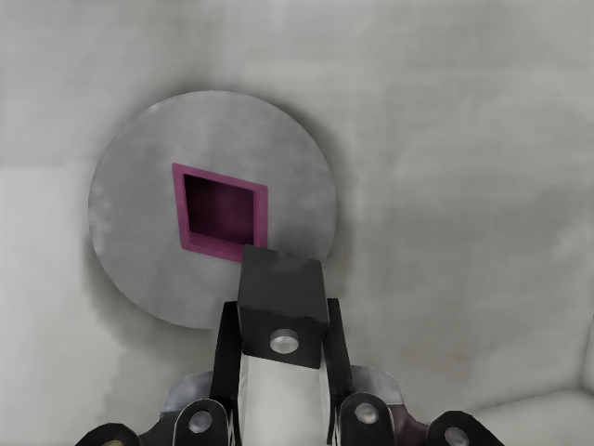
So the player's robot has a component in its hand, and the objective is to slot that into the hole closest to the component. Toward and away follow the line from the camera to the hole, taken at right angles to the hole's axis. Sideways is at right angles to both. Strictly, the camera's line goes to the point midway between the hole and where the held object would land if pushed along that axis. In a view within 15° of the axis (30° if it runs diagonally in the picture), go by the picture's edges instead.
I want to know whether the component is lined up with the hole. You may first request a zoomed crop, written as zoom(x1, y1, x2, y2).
zoom(150, 170, 410, 430)
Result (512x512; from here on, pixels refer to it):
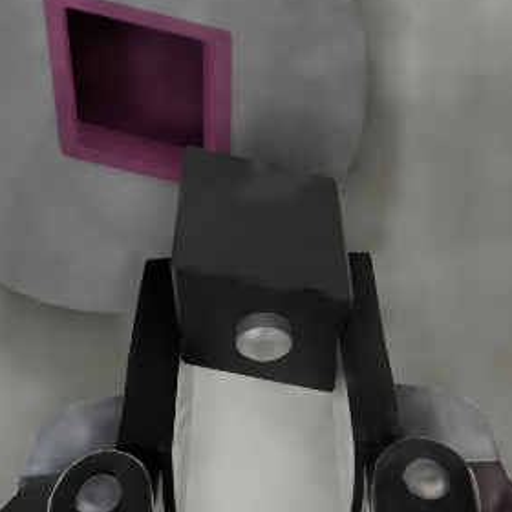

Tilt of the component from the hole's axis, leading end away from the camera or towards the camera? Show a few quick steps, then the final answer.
Leading end at (259, 212)
20 mm back along its center line: (259, 308)
If it were straight, that would be at (287, 262)
The difference has a component of 36.4 px away from the camera
At about 5.86 px/mm, that's 36.4 / 5.86 = 6.2 mm
Its tail end leans asin(6.2 / 20) = 18° that way, so its leading end points towards the camera
So: Towards

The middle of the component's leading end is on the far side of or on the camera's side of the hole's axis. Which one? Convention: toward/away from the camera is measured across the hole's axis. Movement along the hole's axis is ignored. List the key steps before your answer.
Leading end at (259, 212), hole at (142, 96)
Gap along the axis ≈ 15.4 mm
Pushed straight in, it lands at (243, 182)
Its miss has a component of 119.5 px away from the camera
Scale that way ≈ 5.07 px/mm
Offset = 119.5 / 5.07 = 23.6 mm
So: Far side
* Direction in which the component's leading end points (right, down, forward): [-0.03, -0.62, 0.79]
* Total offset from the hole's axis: 25.8 mm
